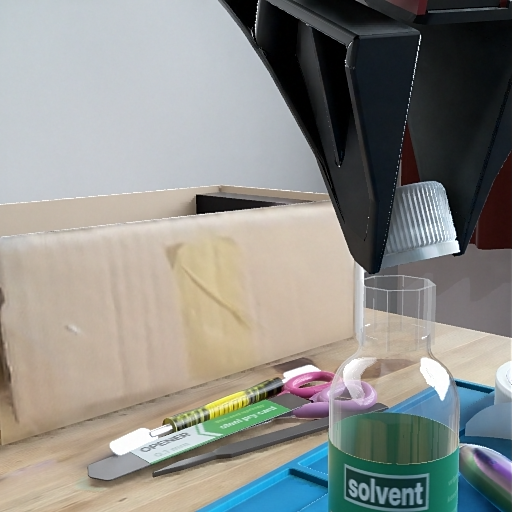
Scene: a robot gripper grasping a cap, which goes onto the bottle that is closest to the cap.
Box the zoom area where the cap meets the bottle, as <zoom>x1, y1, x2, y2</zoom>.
<zoom>290, 130, 510, 350</zoom>
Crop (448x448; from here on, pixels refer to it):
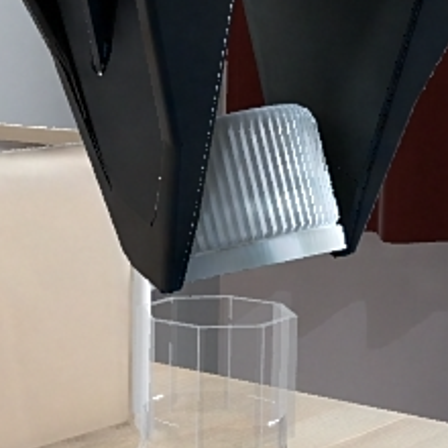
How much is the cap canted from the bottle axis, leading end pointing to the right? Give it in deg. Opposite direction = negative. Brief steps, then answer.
Leading end at [246, 269]
20 mm back along its center line: [219, 149]
If it were straight, that would be at [249, 146]
The difference has a component of 29.9 px to the left
At about 6.32 px/mm, that's 29.9 / 6.32 = 4.7 mm
Its top leans asin(4.7 / 20) = 14° that way, so its leading end points to the right
Answer: 14
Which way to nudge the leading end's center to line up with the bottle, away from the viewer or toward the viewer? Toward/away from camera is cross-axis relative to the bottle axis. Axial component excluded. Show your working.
Leading end at [246, 269], bottle at [215, 311]
Gap along the axis ≈ 7.8 mm
Pushed straight on, it lands at [245, 316]
Its miss has a component of 4.6 px toward the viewer
Scale that way ≈ 1.28 px/mm
Offset = 4.6 / 1.28 = 3.6 mm
Answer: away
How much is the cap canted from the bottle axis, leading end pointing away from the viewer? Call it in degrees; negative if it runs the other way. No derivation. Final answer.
-11
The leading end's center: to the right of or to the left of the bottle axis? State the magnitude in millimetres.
right, 5.0 mm
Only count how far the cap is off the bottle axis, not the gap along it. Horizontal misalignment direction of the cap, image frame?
right
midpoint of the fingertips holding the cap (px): [211, 234]
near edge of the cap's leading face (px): [243, 270]
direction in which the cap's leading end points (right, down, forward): [0.21, 0.98, -0.05]
